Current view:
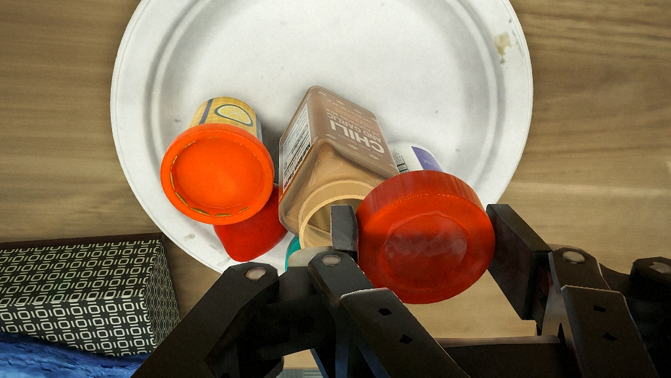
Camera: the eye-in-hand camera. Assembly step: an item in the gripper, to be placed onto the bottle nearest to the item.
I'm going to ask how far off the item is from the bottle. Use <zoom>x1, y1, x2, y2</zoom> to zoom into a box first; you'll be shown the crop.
<zoom>210, 38, 550, 378</zoom>
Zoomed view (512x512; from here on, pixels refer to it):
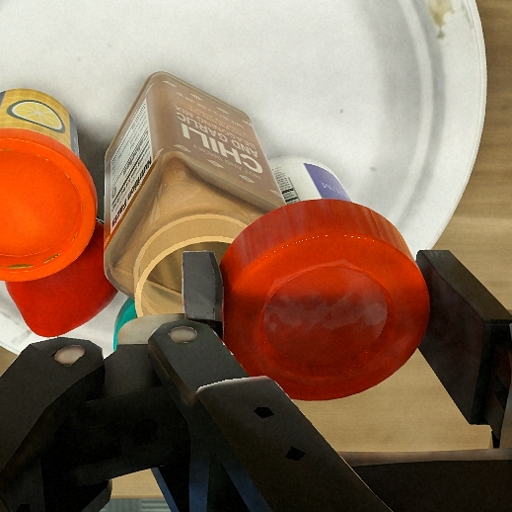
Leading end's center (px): [313, 285]
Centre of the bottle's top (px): [208, 298]
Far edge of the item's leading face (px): [332, 359]
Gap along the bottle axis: 19.6 mm
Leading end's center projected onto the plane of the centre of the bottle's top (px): [294, 240]
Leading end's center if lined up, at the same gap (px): [218, 347]
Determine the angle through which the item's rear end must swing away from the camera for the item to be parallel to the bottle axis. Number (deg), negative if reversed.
1
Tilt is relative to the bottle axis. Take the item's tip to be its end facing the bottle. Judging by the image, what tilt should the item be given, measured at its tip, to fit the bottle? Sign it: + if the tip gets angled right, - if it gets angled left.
-3°
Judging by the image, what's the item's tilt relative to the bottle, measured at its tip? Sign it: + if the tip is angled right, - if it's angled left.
3°
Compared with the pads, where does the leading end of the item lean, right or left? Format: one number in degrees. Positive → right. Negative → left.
-1
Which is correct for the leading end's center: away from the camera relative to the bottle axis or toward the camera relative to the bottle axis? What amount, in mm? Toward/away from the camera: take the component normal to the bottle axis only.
Toward, 9.3 mm
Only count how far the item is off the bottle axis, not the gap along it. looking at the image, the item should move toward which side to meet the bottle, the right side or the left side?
the left side
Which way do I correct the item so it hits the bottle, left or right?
left
